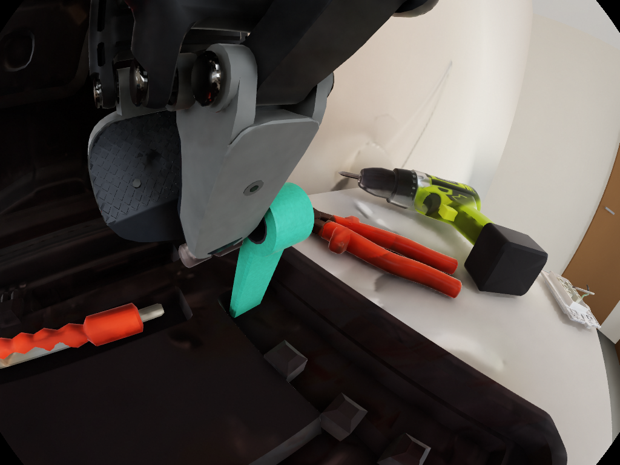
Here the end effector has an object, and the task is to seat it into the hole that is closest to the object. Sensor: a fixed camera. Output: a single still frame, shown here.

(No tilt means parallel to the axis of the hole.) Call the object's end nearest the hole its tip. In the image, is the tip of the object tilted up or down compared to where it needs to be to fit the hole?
up
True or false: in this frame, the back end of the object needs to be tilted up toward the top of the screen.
True
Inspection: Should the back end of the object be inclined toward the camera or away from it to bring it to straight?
The back end should be inclined 3° toward the camera.
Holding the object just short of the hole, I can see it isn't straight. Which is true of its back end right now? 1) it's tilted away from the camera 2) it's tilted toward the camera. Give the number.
1
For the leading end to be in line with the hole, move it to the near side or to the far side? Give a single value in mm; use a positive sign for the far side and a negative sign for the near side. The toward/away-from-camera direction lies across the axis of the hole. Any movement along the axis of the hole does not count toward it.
-9.4
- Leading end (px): (237, 233)
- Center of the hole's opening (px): (253, 224)
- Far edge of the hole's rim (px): (243, 227)
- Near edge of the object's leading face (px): (243, 231)
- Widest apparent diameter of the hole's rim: 37 px
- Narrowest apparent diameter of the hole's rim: 21 px
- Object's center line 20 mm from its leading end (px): (183, 257)
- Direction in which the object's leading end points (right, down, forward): [0.66, -0.35, 0.67]
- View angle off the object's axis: 63°
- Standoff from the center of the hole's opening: 0.8 mm
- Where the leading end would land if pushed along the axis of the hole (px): (239, 232)
